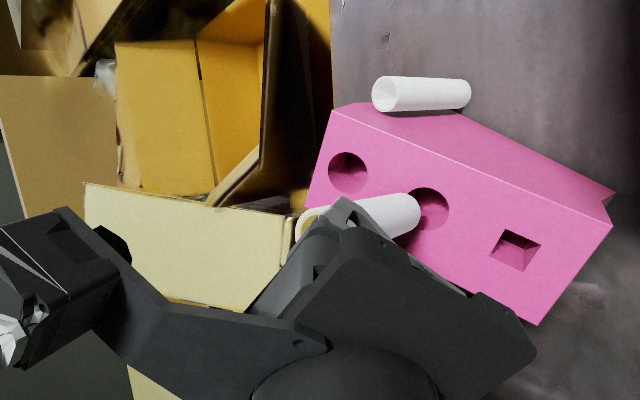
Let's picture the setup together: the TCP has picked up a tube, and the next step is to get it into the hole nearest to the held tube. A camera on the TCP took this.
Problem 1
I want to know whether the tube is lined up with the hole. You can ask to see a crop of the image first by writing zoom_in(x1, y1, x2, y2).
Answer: zoom_in(320, 150, 490, 320)
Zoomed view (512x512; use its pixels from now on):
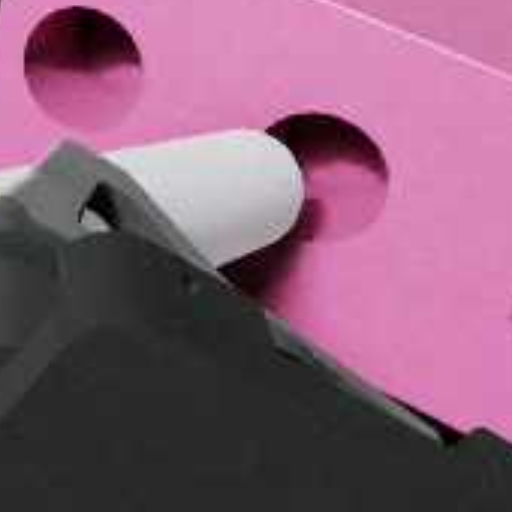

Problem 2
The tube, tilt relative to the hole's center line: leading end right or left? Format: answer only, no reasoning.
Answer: right

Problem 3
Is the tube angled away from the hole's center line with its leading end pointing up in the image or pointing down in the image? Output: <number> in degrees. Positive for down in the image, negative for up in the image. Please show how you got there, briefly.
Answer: Leading end at (244, 188)
50 mm back along its center line: (155, 215)
If it were straight, that would be at (177, 275)
The difference has a component of 50.8 px up in the image
At about 4.39 px/mm, that's 50.8 / 4.39 = 11.6 mm
Its tail end leans asin(11.6 / 50) = 13° that way, so its leading end points down in the image
Final answer: 13

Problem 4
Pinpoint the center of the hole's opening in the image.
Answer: (316, 178)

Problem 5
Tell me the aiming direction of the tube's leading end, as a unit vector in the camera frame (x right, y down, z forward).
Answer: [0.54, -0.08, 0.84]

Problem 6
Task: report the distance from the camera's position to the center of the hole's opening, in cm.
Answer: 29.2 cm

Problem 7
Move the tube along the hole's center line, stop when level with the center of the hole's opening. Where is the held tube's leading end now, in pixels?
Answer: (256, 172)

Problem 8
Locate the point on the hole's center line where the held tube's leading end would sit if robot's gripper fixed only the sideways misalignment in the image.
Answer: (305, 195)
